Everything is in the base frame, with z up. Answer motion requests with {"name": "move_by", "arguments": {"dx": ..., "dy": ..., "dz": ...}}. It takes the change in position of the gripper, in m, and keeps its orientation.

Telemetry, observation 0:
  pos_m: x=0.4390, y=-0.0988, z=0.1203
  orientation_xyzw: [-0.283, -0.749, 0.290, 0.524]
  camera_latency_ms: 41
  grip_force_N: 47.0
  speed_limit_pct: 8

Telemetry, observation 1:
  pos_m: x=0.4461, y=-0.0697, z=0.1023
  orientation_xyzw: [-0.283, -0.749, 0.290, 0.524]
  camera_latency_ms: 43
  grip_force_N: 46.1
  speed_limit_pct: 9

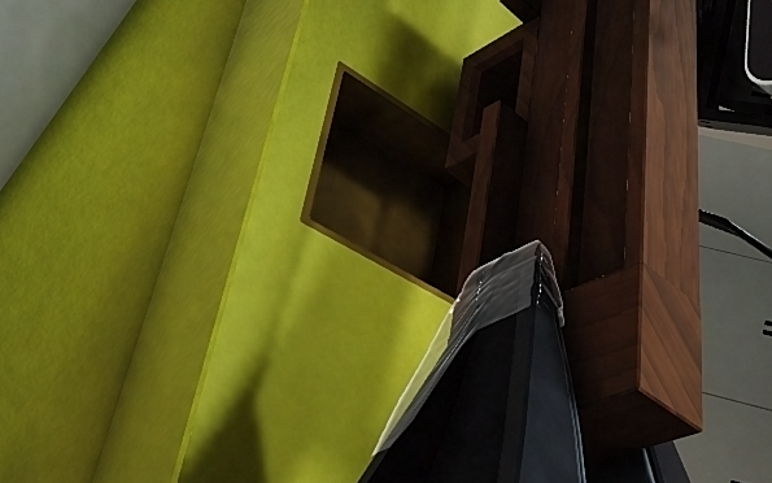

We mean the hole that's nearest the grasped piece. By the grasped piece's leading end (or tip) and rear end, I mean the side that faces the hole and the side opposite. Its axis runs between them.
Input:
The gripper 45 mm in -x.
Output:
{"name": "move_by", "arguments": {"dx": -0.0450, "dy": 0.0000, "dz": 0.0000}}

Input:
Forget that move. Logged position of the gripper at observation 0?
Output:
x=0.4390, y=-0.0988, z=0.1203
